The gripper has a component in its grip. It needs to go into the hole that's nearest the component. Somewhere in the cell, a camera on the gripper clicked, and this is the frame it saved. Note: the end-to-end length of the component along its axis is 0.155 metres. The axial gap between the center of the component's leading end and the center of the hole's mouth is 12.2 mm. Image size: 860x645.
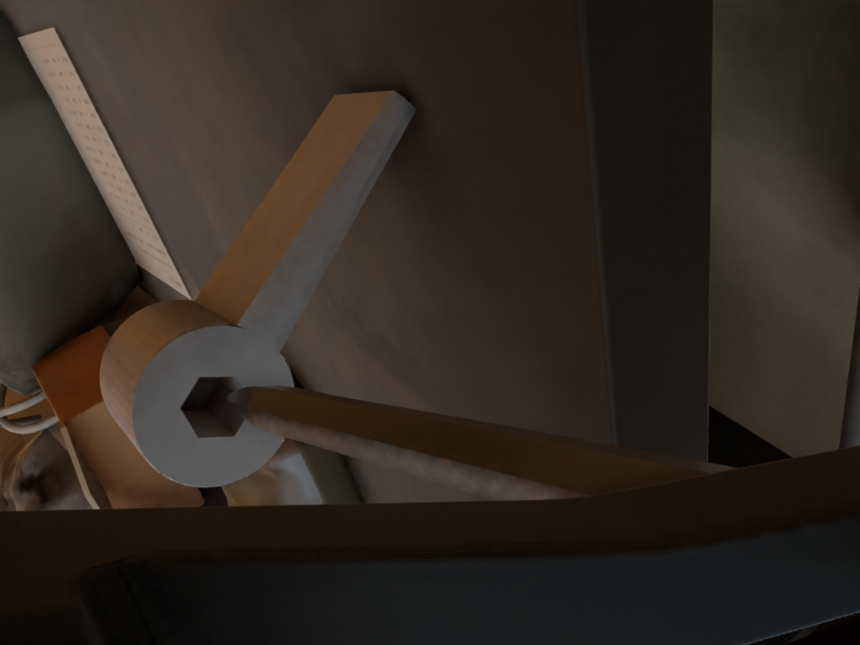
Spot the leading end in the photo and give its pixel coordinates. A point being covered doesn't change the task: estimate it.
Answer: [230, 397]
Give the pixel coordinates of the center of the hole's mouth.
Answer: [217, 407]
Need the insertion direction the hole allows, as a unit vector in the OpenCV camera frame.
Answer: [-0.49, -0.18, 0.85]
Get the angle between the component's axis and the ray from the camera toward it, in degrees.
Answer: 21
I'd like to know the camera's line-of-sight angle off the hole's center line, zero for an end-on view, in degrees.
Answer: 23
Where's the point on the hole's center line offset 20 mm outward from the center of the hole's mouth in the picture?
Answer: [250, 435]
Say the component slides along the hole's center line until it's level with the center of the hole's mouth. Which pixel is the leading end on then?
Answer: [211, 382]
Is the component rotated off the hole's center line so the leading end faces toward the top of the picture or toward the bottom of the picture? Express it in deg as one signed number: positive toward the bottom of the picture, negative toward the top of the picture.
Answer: 9
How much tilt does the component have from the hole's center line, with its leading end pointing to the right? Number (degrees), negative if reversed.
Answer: -3
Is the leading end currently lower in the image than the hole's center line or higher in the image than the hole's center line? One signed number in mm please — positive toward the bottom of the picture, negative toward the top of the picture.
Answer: -5.2
